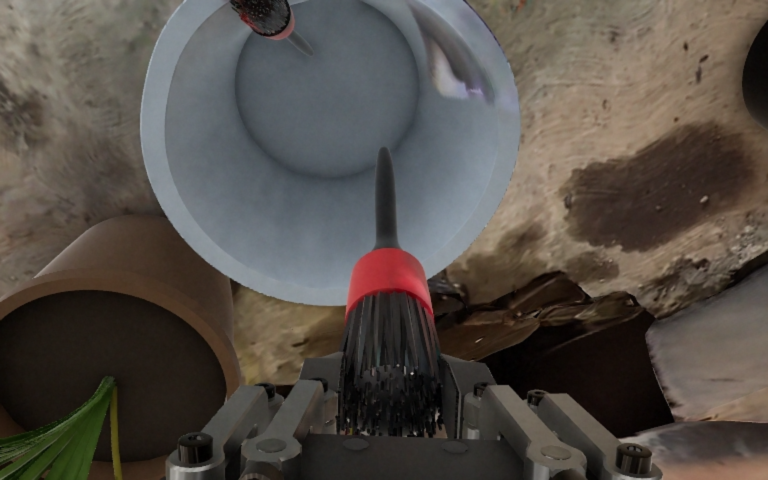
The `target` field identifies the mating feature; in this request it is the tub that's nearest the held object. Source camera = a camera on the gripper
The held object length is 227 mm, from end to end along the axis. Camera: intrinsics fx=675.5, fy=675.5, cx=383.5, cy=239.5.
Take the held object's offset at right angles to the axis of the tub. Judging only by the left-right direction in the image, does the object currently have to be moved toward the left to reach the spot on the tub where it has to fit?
Yes
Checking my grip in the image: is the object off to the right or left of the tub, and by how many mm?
Right, 27.2 mm
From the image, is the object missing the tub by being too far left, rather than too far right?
No
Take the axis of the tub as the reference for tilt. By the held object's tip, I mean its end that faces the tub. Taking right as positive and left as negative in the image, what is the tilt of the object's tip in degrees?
6°
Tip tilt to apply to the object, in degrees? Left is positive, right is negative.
+6°
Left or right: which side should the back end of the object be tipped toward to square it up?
Right
